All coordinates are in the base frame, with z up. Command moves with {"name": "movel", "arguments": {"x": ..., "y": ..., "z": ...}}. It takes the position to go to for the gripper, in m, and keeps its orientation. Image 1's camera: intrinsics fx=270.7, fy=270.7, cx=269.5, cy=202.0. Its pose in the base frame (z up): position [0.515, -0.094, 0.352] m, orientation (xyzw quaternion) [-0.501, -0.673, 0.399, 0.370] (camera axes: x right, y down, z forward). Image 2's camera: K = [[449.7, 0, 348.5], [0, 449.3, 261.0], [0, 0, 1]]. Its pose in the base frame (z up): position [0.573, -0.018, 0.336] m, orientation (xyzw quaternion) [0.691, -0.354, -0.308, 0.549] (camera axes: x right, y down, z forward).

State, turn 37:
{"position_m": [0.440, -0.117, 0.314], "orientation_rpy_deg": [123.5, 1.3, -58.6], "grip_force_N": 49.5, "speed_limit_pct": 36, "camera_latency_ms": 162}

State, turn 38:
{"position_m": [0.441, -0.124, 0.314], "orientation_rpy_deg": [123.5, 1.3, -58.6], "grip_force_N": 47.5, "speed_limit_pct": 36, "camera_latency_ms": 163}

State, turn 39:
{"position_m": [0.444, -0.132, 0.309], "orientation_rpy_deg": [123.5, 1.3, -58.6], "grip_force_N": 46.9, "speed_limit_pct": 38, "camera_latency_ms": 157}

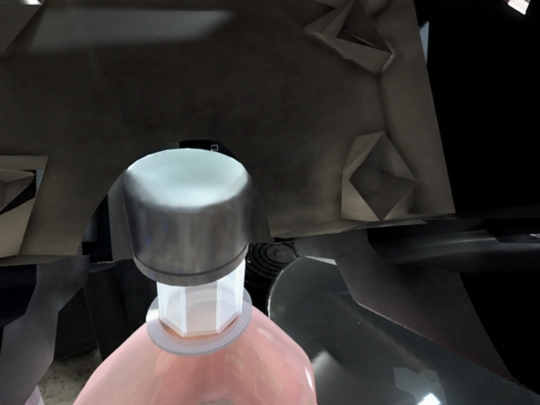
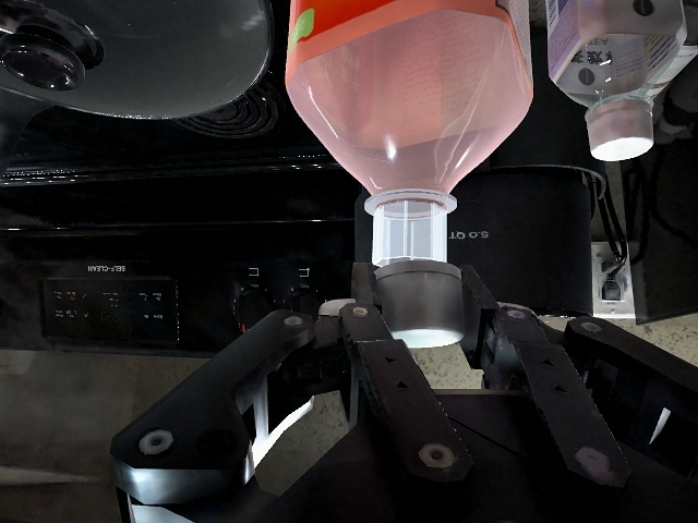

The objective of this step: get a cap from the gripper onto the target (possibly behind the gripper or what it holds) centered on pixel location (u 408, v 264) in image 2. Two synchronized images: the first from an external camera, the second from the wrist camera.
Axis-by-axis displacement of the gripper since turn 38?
[0.003, -0.008, -0.005]
